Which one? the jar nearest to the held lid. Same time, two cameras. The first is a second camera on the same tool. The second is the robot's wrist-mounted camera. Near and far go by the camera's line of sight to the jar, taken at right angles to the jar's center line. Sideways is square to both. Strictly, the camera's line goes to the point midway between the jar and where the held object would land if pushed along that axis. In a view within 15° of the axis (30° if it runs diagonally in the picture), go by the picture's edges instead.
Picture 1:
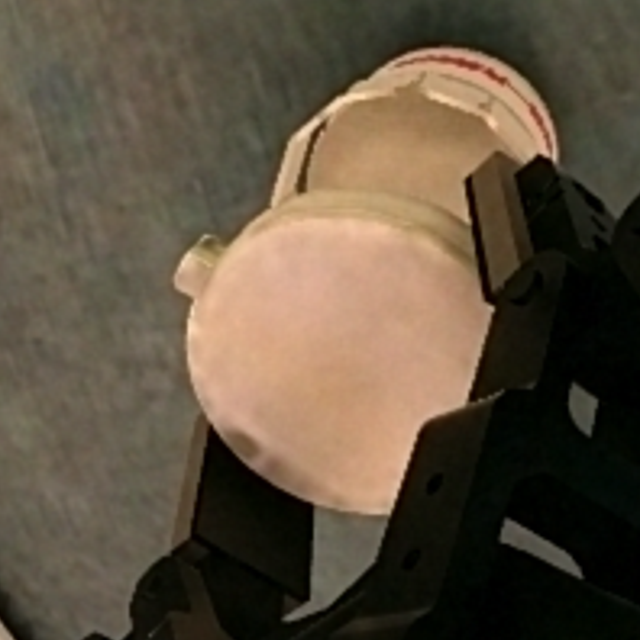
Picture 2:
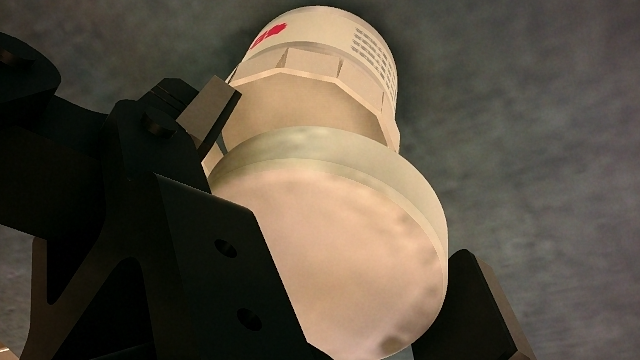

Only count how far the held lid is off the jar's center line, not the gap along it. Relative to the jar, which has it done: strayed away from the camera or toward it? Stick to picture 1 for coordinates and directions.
away

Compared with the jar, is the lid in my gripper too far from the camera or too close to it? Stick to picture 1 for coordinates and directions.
It's too far from the camera.

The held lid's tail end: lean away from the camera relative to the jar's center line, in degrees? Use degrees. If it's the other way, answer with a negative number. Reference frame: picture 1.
-2

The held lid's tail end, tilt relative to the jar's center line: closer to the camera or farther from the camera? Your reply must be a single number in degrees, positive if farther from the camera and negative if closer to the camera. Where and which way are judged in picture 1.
-2

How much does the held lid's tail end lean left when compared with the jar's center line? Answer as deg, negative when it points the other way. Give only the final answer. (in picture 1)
-1
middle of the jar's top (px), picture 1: (406, 221)
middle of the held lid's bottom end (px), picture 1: (369, 337)
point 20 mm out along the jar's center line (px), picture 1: (381, 262)
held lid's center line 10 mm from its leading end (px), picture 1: (356, 364)
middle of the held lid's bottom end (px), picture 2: (320, 233)
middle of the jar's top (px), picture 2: (295, 161)
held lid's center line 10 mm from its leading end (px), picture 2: (312, 265)
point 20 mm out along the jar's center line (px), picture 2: (280, 211)
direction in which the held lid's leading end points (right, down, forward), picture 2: [0.17, -0.56, 0.81]
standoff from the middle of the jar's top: 27.5 mm
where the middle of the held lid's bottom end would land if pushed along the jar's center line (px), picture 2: (336, 160)
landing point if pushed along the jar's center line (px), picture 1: (404, 272)
